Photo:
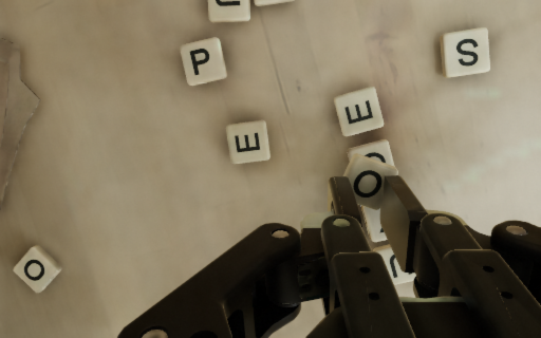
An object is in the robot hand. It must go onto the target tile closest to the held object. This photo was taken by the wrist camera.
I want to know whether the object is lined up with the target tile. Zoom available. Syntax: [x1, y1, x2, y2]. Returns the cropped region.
[290, 90, 410, 210]
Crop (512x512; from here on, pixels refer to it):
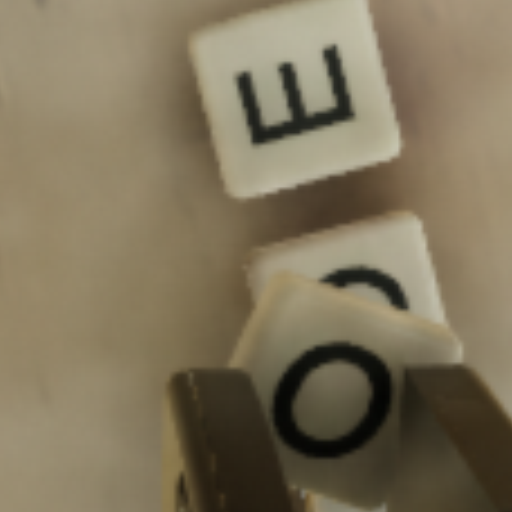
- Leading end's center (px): (323, 384)
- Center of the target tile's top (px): (352, 317)
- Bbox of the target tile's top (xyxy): [243, 208, 462, 424]
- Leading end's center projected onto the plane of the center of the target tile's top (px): (298, 346)

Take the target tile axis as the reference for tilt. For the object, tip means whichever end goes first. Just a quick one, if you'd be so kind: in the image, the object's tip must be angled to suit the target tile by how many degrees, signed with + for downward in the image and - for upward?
+14°

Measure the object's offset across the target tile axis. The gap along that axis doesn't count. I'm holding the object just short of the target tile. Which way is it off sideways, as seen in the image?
Left.

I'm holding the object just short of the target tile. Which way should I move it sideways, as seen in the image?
Right.

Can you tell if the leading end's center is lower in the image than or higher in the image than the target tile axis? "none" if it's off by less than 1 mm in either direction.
Lower

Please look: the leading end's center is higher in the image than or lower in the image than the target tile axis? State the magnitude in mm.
Lower, 3.3 mm
